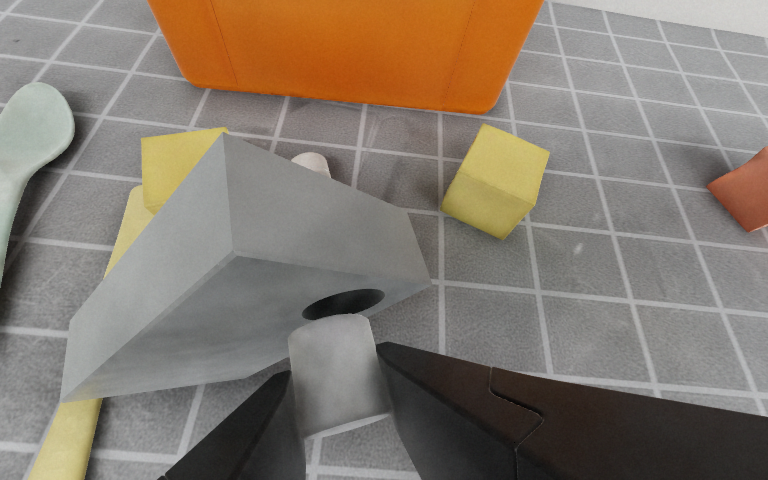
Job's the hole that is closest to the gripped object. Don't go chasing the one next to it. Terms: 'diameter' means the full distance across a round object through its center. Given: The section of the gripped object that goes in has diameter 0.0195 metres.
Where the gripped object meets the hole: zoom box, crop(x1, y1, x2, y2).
crop(210, 270, 400, 460)
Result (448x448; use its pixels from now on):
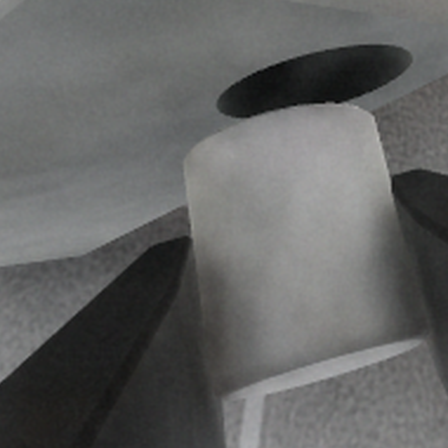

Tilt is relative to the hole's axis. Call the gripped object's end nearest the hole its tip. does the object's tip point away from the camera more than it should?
yes

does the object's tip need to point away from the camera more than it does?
no
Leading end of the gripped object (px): [281, 142]
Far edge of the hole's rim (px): [319, 109]
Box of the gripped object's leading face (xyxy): [183, 102, 373, 178]
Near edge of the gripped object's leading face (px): [271, 109]
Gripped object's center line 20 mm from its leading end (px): [320, 357]
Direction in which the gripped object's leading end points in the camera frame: [-0.26, -0.82, 0.51]
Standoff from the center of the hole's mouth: 5.1 mm
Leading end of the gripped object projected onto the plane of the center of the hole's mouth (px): [271, 94]
